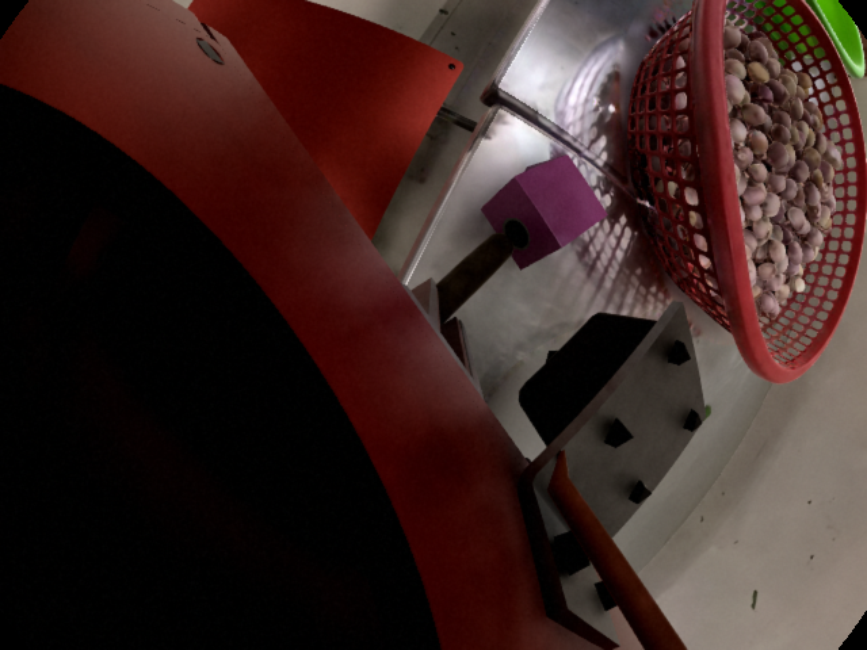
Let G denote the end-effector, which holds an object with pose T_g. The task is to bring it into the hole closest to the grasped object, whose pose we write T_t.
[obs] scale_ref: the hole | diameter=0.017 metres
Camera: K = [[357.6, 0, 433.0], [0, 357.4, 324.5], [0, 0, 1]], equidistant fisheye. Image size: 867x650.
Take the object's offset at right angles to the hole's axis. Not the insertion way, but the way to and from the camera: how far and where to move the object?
2.3 mm closer to the camera
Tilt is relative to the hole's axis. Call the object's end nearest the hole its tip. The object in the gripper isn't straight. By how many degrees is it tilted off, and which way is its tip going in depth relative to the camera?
7°, tip away from the camera
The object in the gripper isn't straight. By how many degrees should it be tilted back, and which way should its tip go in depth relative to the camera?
7°, tip toward the camera
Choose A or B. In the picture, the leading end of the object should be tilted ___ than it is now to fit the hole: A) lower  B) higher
A
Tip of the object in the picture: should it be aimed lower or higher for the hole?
lower
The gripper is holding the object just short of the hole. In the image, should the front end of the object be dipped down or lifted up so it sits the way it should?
down
